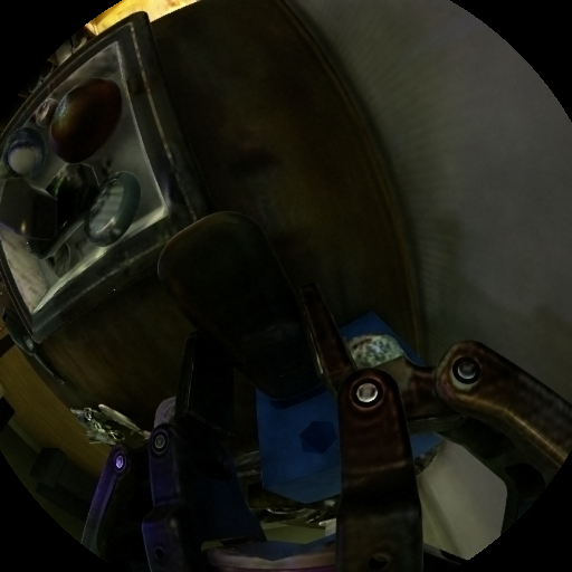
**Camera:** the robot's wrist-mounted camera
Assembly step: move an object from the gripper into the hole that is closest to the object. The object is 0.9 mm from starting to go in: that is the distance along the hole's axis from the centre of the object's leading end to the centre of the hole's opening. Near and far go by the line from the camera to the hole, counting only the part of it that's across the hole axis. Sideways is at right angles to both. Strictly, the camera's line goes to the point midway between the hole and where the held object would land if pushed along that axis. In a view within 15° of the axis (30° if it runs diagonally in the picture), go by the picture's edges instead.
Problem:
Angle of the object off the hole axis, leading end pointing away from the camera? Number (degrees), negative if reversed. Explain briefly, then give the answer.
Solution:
If it were straight, the object would be seen about 44° from end-on
It's seen about 32° from end-on
Its tail end leans 44 - 32 = 12° nearer to the camera, so its leading end points further from the camera
Answer: 12
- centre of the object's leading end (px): x=302, y=386
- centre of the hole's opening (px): x=303, y=387
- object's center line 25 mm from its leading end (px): x=284, y=363
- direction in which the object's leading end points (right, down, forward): [0.38, 0.73, 0.56]
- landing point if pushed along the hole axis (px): x=303, y=387
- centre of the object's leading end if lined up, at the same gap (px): x=302, y=386
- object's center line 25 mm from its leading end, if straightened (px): x=280, y=356
